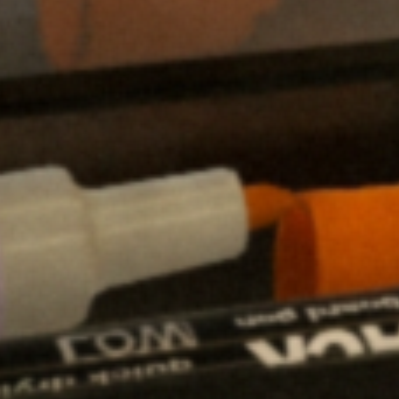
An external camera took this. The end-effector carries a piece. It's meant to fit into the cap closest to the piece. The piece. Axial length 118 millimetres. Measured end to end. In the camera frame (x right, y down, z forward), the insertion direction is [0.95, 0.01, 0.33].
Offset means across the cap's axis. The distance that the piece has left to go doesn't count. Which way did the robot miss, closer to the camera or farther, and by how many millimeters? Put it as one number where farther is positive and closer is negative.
-4.7 mm
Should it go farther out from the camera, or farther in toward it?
Farther out from the camera, 4.7 mm.
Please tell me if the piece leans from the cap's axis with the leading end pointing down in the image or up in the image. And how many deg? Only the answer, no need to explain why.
6 degrees up
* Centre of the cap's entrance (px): (297, 275)
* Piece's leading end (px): (292, 200)
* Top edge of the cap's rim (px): (296, 210)
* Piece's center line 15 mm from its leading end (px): (157, 219)
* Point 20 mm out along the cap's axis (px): (118, 280)
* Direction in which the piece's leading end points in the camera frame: [0.94, -0.10, 0.32]
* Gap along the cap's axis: 1.8 mm
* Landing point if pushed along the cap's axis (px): (308, 200)
